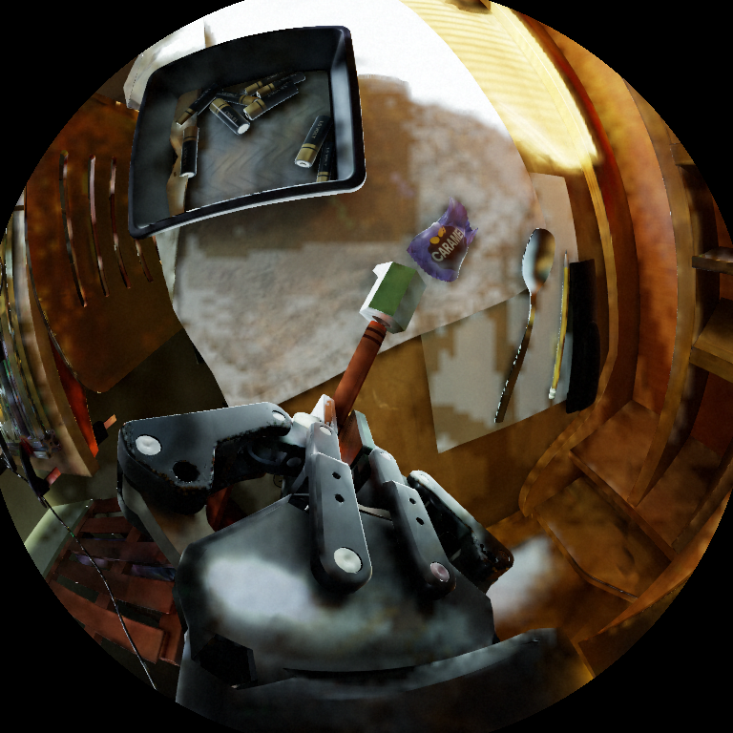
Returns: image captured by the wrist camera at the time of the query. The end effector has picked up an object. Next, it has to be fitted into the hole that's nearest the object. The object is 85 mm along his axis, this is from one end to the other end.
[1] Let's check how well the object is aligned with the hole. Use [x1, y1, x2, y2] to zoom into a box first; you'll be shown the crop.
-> [320, 290, 420, 390]
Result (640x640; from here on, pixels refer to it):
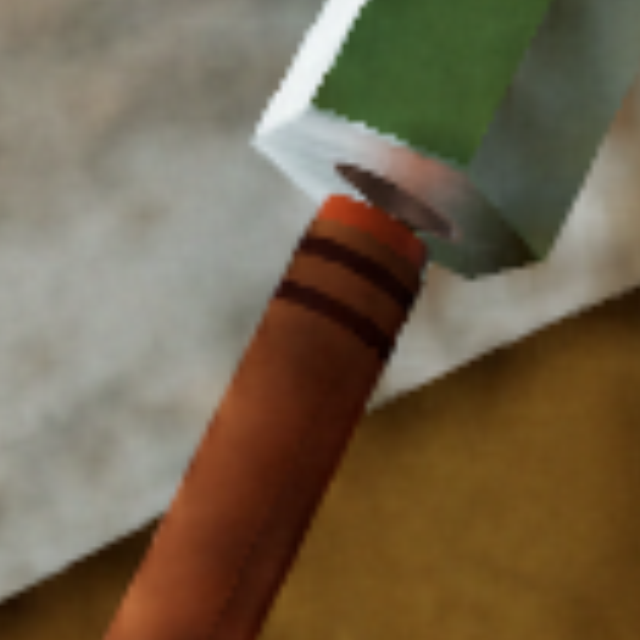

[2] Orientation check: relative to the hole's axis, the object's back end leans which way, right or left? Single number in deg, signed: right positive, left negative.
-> 1

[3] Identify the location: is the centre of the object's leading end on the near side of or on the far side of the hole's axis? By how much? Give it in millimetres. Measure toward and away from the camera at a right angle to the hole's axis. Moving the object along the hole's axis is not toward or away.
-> far side, 1.6 mm

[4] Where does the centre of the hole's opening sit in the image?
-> (395, 200)

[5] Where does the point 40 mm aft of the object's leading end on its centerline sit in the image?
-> (195, 610)

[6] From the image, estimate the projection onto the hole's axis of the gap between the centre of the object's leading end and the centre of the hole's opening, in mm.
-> 2.1 mm

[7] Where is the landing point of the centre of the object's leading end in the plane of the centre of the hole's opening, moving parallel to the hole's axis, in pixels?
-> (391, 204)

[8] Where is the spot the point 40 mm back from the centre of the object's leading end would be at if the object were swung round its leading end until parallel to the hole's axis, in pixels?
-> (185, 608)
